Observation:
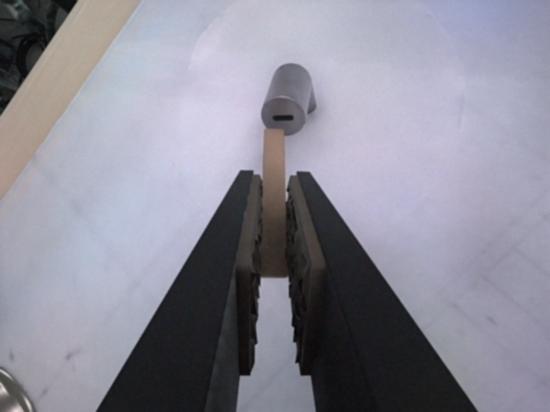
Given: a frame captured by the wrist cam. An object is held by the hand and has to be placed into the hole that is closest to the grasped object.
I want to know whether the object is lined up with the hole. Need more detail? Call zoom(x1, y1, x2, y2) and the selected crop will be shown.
zoom(200, 100, 300, 200)
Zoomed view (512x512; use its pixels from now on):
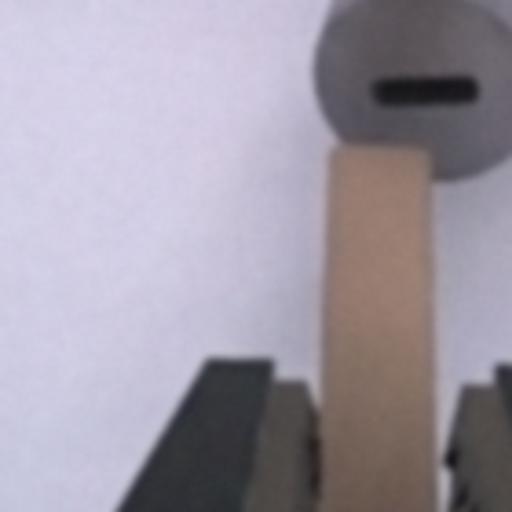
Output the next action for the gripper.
Swing the object's rear end 10° to the left, pivoting on its leading end. Turn it 13° anticlockwise, as seen from its rear end. Shift the object 2.3 mm to the right and 3.9 mm toward the viewer. Then push it straight in.
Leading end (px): (379, 151)
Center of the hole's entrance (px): (424, 91)
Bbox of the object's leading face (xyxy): [328, 140, 430, 163]
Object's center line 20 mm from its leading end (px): (378, 331)
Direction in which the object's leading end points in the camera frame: [0.00, -0.83, 0.55]
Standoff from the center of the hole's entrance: 4.0 mm
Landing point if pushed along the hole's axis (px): (387, 121)
